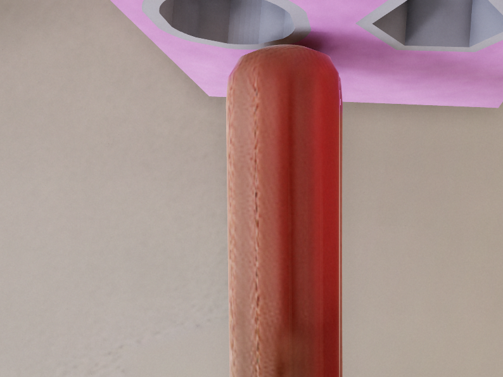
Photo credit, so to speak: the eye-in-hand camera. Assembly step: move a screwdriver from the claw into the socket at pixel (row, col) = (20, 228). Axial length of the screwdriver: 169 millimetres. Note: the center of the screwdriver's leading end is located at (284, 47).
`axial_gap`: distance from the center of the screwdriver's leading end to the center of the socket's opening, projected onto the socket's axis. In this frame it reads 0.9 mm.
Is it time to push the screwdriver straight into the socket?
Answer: No. Swing the screwdriver's rear end 5.3 degrees to the left and 5.2 degrees toward the viewer, pivoting on its leading end. Move the screwdriver 8.7 mm to the left and 6.0 mm toward the viewer. Then slide it straight in.
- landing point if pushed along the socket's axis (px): (285, 41)
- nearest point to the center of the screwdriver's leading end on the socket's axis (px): (227, 26)
